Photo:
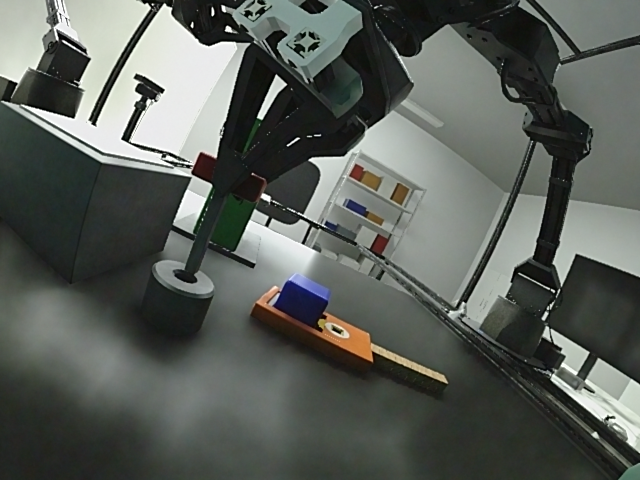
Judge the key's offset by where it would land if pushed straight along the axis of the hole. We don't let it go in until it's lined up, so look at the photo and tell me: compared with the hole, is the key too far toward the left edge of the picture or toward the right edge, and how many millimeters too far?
Toward the right edge, 3 mm
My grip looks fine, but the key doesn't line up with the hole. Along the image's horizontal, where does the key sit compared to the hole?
To the right of it.
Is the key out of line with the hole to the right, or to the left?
right
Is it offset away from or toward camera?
Away
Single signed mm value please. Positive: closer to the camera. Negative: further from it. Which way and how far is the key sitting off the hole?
-7
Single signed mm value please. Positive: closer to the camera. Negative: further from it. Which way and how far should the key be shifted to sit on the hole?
7
